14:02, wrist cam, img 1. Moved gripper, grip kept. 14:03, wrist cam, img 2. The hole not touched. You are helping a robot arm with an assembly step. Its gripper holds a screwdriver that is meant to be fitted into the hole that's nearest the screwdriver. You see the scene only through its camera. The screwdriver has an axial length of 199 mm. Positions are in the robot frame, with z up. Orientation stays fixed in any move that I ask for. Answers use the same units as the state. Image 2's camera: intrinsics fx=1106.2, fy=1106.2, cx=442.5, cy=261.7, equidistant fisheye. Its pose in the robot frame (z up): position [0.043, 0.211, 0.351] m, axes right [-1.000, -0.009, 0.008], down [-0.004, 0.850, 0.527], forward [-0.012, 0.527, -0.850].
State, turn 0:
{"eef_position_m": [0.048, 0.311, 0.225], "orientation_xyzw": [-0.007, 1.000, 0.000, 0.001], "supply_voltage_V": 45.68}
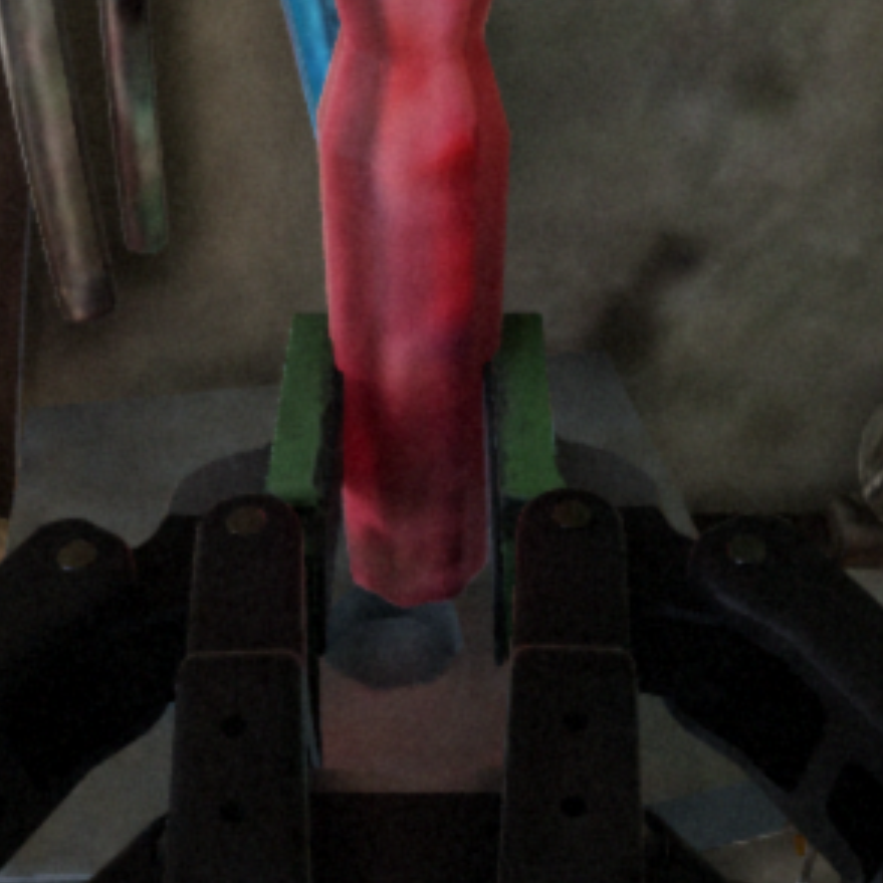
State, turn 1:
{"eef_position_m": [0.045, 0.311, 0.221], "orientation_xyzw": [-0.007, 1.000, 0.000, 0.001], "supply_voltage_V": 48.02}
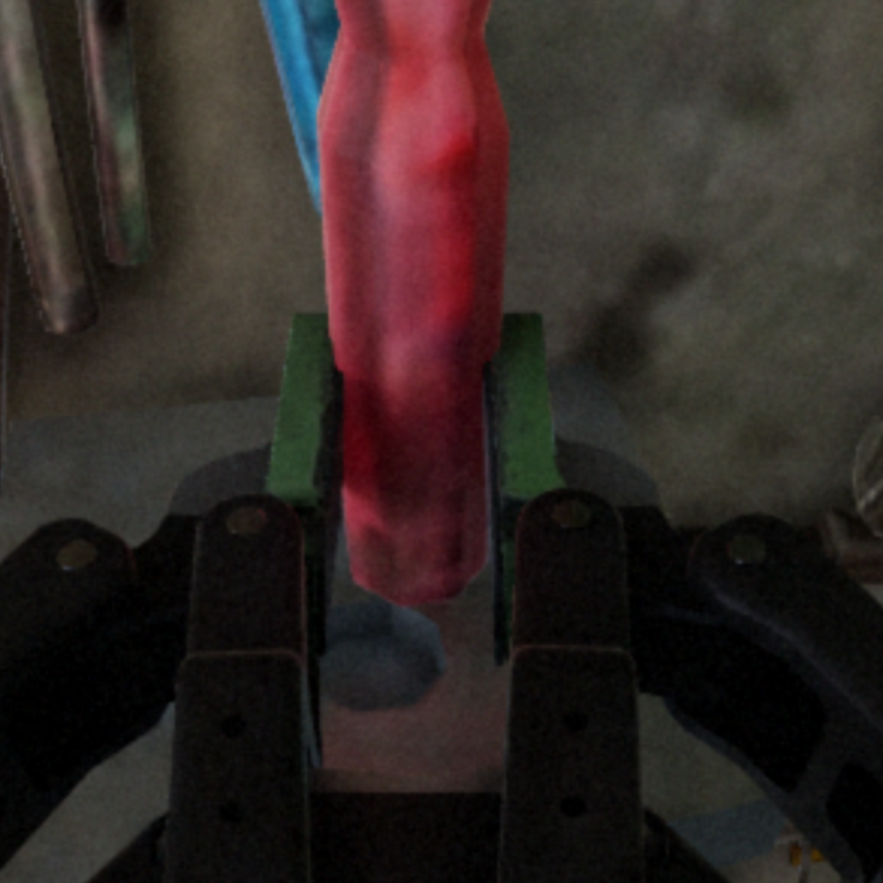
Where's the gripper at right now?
[0.045, 0.311, 0.221]
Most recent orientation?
[-0.007, 1.000, 0.000, 0.001]
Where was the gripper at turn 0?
[0.048, 0.311, 0.225]
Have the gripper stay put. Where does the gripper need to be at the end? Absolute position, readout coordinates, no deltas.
[0.045, 0.311, 0.221]
